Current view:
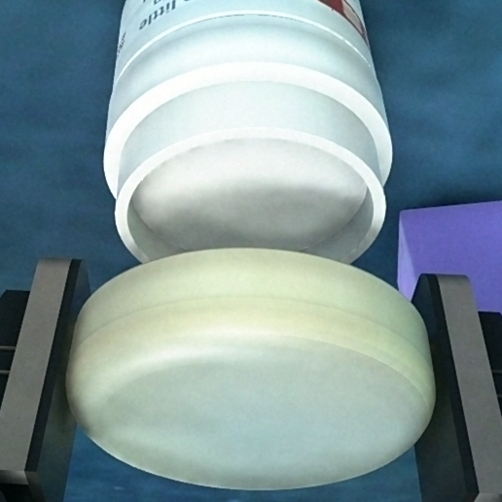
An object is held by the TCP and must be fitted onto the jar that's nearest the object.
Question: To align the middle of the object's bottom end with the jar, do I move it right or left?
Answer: right

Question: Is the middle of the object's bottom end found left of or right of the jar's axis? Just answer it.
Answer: left

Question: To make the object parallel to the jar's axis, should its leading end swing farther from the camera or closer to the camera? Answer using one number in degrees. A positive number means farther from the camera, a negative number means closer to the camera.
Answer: -1

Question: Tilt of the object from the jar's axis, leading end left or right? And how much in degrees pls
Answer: 3 degrees right

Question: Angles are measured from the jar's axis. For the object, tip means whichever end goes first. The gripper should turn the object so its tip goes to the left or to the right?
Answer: So the tip goes to the left.

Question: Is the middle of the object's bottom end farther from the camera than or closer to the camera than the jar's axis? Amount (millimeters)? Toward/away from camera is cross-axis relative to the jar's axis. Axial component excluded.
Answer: 9.4 mm farther

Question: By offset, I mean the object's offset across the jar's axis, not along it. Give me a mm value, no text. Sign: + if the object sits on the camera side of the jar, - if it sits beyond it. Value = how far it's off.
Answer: -9.4

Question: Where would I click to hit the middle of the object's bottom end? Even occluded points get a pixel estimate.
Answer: [249, 347]

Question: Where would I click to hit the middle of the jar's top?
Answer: [249, 221]

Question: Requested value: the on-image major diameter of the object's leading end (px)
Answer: 352

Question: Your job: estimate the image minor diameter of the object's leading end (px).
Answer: 176

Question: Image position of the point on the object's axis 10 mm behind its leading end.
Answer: [247, 406]

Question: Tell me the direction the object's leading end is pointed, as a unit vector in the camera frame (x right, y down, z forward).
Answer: [0.05, -0.76, 0.64]

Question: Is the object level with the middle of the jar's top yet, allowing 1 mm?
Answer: no

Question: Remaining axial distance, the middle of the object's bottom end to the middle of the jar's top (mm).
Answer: 18.0 mm

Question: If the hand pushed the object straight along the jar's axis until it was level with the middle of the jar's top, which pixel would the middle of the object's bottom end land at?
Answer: [245, 254]
